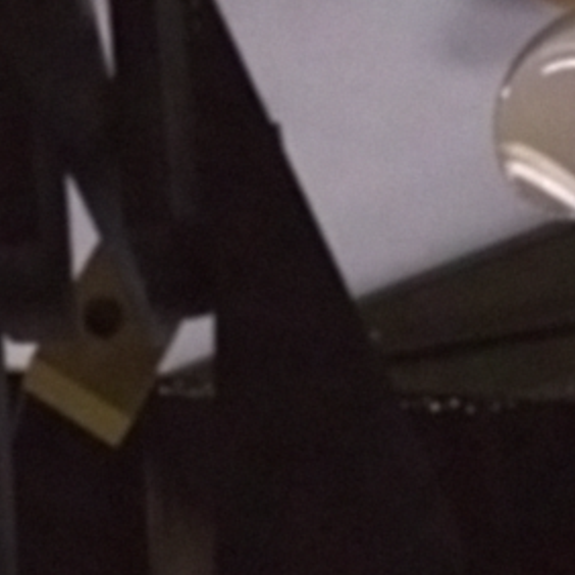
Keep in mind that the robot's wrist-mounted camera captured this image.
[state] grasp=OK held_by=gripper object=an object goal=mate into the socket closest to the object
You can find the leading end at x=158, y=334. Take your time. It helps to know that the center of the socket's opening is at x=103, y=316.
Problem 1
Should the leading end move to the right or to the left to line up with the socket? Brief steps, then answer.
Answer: Leading end at x=158, y=334, socket at x=103, y=316
Gap along the axis ≈ 1.6 mm
Pushed straight in, it lands at x=157, y=337
Its miss has a component of 53.8 px to the right
Scale that way ≈ 6.24 px/mm
Offset = 53.8 / 6.24 = 8.6 mm
Answer: Left
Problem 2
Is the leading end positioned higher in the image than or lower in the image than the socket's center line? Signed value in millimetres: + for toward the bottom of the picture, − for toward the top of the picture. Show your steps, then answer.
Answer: Leading end at x=158, y=334, socket at x=103, y=316
Gap along the axis ≈ 1.6 mm
Pushed straight in, it lands at x=157, y=337
Its miss has a component of 19.5 px toward the bottom of the picture
Scale that way ≈ 6.58 px/mm
Offset = 19.5 / 6.58 = 3.0 mm
Answer: +3.0
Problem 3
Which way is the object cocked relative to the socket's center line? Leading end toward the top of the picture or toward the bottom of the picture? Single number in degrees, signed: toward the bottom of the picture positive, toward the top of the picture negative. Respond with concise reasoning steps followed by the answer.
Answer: Leading end at x=158, y=334
50 mm back along its center line: x=140, y=282
If it were straight, that would be at x=210, y=242
The difference has a component of 39.5 px toward the bottom of the picture
At about 8.07 px/mm, that's 39.5 / 8.07 = 4.9 mm
Its rear end leans asin(4.9 / 50) = 6° that way, so its leading end points toward the top of the picture
Answer: -6
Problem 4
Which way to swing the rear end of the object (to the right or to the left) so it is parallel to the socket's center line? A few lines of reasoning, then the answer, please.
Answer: Leading end at x=158, y=334
50 mm back along its center line: x=140, y=282
If it were straight, that would be at x=210, y=242
The difference has a component of 69.9 px to the left
At about 7.83 px/mm, that's 69.9 / 7.83 = 8.9 mm
Its rear end leans asin(8.9 / 50) = 10° that way, so its leading end points to the right
Answer: Right
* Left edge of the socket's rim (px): x=82, y=315
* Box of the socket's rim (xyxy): [82, 294, 123, 337]
